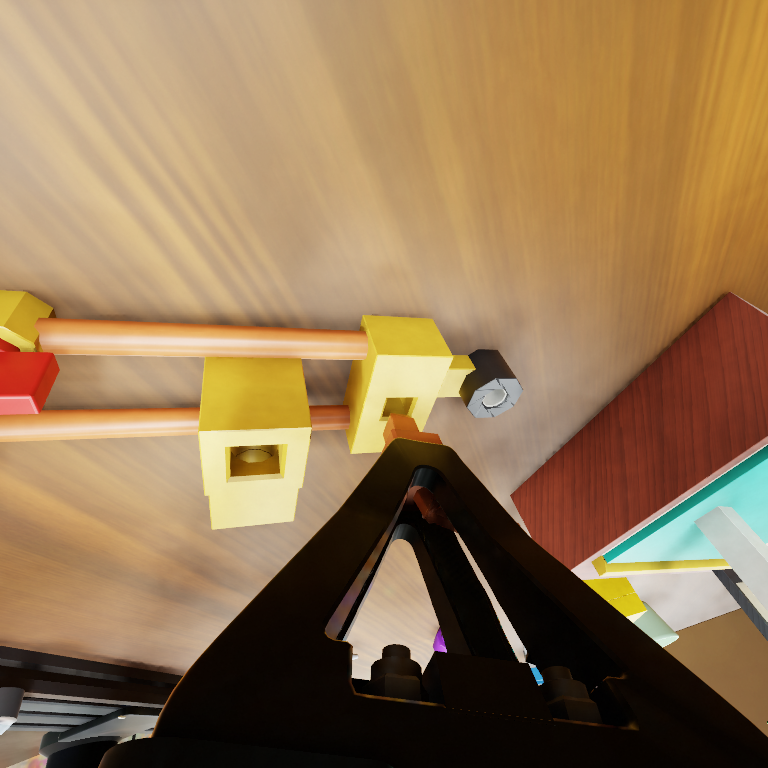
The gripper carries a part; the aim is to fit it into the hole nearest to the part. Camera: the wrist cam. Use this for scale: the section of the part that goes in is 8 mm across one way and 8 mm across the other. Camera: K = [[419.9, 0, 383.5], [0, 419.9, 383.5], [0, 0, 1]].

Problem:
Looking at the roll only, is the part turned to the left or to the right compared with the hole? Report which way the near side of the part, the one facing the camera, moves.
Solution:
Right

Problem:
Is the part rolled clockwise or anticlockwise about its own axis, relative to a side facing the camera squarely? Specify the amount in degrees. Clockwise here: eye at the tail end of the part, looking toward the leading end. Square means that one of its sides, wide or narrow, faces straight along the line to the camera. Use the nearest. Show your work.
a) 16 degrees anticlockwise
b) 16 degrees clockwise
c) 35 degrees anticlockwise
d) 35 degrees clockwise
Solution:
Across its leading end, its midline runs from x=386, y=419 to x=405, y=421
Square to the camera, that would run from x=385, y=424 to x=406, y=416
So it's rolled about 35° clockwise
=> d

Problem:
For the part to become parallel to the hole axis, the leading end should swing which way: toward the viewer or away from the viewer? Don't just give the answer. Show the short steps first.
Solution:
Leading end at x=396, y=420
30 mm back along its center line: x=423, y=494
If it were straight, that would be at x=425, y=504
The difference has a component of 8.8 px toward the viewer
At about 1.85 px/mm, that's 8.8 / 1.85 = 4.8 mm
Its tail end leans asin(4.8 / 30) = 9° that way, so its leading end points away from the viewer
=> Toward
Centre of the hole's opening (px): x=398, y=409
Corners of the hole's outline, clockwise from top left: x=387, y=398, x=416, y=398, x=408, y=419, x=380, y=419
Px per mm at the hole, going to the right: 3.1
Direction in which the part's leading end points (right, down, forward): [-0.21, -0.56, 0.80]
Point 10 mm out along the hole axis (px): x=406, y=433
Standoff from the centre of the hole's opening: 4.1 mm
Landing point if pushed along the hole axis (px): x=392, y=411
